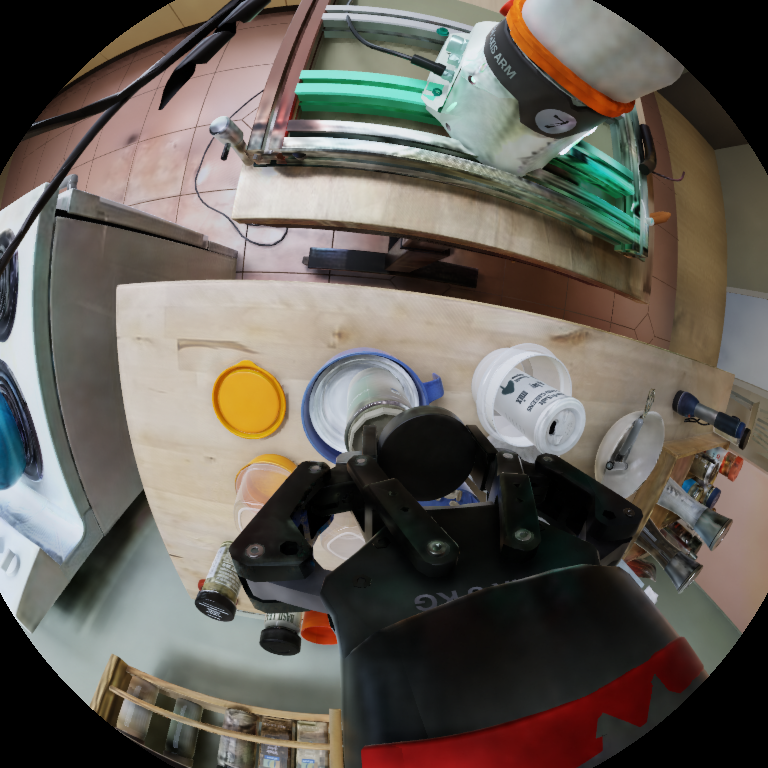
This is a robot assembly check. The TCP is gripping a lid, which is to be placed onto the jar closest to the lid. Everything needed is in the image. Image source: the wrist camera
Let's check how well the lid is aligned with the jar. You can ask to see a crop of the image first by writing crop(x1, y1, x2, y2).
crop(280, 310, 500, 530)
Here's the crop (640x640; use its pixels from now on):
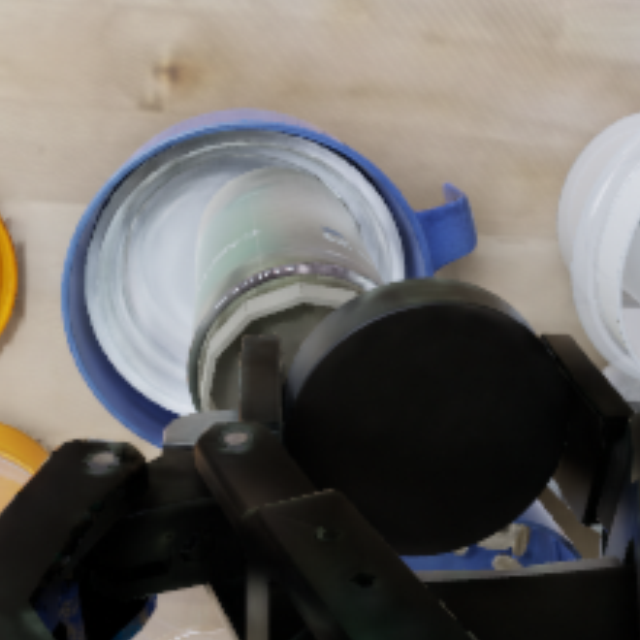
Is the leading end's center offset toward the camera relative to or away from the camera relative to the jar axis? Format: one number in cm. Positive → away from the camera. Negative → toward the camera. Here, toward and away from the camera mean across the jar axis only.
-0.14
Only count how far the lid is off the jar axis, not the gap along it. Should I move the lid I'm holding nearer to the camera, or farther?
I should move it farther.
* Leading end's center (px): (419, 407)
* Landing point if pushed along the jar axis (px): (397, 360)
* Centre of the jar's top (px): (309, 396)
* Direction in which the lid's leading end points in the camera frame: [-0.06, -0.23, 0.97]
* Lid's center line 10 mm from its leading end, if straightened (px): (431, 435)
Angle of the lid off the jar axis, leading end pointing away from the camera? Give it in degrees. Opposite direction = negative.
+3.9
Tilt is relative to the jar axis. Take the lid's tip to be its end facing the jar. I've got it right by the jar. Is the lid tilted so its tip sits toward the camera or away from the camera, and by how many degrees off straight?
Tip away from the camera, 3.9°
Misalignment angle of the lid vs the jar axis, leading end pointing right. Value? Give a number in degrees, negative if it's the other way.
+1.1
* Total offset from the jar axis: 1.93 cm
